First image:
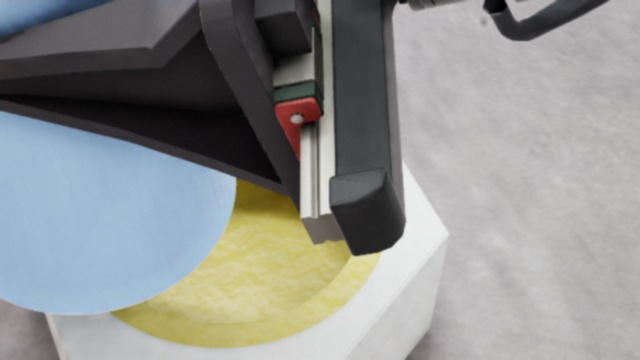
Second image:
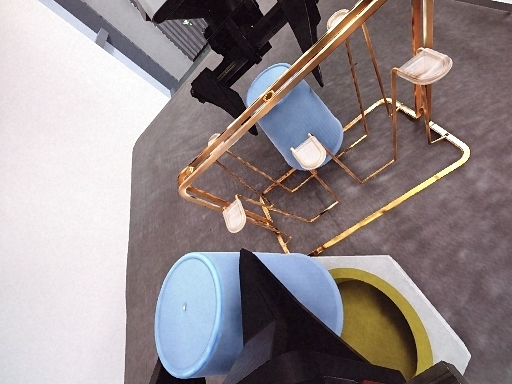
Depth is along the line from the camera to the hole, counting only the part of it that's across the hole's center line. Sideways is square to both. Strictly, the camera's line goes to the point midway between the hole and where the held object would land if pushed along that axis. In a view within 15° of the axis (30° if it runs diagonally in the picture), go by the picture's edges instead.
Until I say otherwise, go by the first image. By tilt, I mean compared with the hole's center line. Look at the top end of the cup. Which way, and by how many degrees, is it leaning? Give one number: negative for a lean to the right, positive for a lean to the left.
+2°
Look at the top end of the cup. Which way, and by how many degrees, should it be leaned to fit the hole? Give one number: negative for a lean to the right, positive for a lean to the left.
-2°
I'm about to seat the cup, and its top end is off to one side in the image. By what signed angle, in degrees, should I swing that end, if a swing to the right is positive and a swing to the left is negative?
2°
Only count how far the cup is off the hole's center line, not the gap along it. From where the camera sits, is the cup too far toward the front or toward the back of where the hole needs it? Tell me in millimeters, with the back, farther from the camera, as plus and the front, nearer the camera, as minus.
-11 mm
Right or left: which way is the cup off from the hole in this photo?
It's off to the left.
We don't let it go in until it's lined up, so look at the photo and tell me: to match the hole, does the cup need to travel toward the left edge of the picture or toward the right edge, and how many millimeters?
Toward the right edge, 40 mm
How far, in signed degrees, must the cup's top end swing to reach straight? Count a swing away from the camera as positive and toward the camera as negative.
+3°
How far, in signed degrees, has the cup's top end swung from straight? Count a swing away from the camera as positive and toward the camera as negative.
-3°
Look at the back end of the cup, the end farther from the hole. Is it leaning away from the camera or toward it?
Toward it
